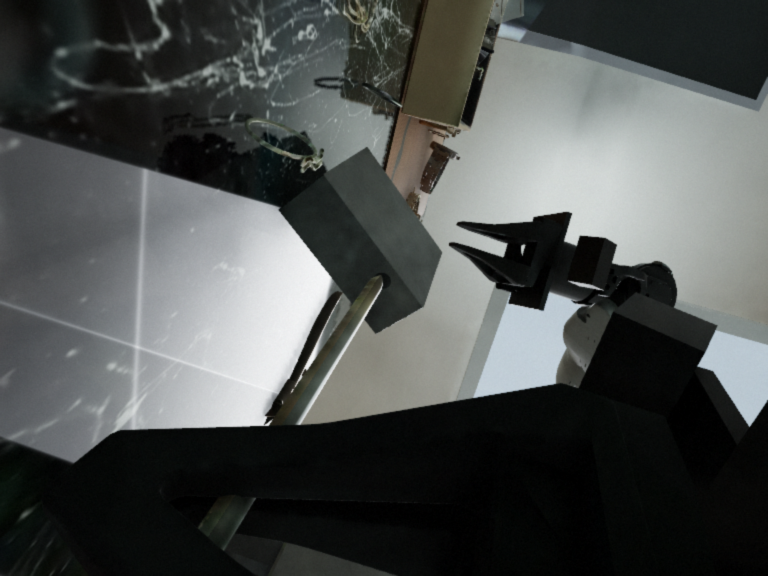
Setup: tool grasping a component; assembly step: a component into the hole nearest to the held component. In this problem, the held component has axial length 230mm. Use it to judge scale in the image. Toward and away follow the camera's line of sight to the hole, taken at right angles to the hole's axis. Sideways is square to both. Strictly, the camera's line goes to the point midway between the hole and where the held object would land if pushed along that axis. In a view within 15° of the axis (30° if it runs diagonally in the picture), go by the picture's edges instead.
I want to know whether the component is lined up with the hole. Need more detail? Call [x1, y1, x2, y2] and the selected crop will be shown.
[330, 220, 430, 320]
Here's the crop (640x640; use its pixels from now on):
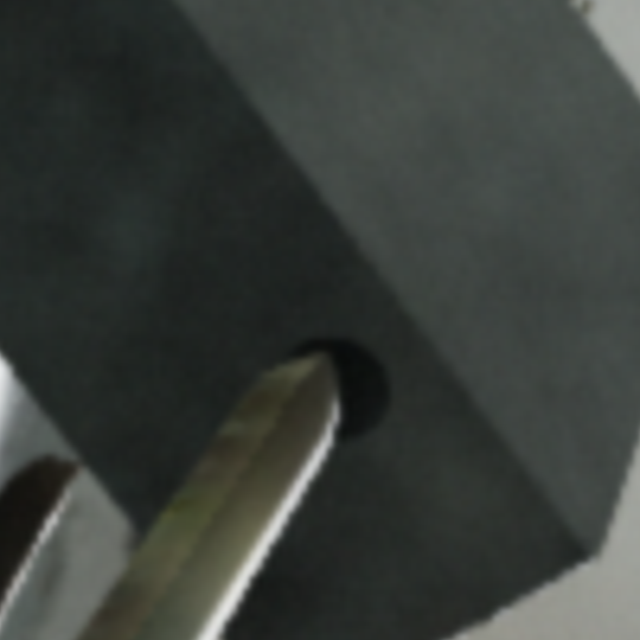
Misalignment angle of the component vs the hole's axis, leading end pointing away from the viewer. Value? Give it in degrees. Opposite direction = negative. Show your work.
If it were straight, the component would be seen about 27° from end-on
It's seen about 24° from end-on
Its tail end leans 27 - 24 = 3° toward the viewer, so its leading end points away from the viewer
Answer: 3
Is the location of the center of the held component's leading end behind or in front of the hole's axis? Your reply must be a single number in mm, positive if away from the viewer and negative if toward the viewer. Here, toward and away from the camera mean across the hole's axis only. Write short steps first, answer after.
Leading end at [323, 361], hole at [333, 388]
Gap along the axis ≈ 4.9 mm
Pushed straight in, it lands at [344, 326]
Its miss has a component of 59.4 px toward the viewer
Scale that way ≈ 16.25 px/mm
Offset = 59.4 / 16.25 = 3.7 mm
Answer: -3.7
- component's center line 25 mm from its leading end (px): [206, 553]
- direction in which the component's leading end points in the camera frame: [0.21, -0.37, 0.90]
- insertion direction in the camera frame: [0.22, -0.42, 0.88]
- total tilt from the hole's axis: 3°
